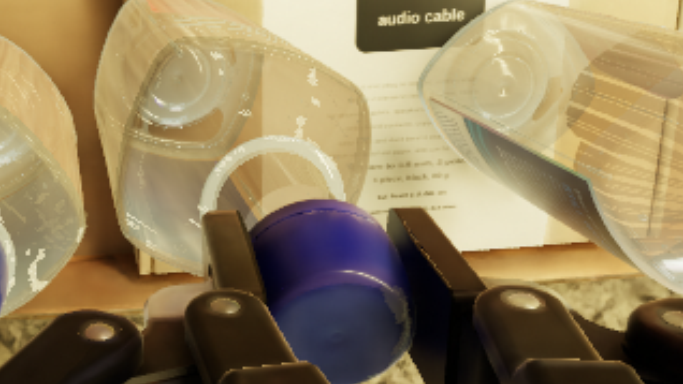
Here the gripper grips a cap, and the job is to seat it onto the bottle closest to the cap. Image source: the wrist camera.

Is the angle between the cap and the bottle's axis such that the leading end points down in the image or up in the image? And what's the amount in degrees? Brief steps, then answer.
Leading end at (311, 258)
20 mm back along its center line: (334, 331)
If it were straight, that would be at (345, 305)
The difference has a component of 27.8 px down in the image
At about 5.25 px/mm, that's 27.8 / 5.25 = 5.3 mm
Its tail end leans asin(5.3 / 20) = 15° that way, so its leading end points up in the image
Answer: up, 15°

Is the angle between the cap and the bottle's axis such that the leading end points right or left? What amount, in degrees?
right, 4°

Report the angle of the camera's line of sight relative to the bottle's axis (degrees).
27°

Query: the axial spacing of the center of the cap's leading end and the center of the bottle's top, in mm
10.9 mm

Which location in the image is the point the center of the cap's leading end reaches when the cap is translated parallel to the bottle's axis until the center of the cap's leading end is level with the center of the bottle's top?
(295, 237)

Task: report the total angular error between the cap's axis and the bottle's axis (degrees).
16°
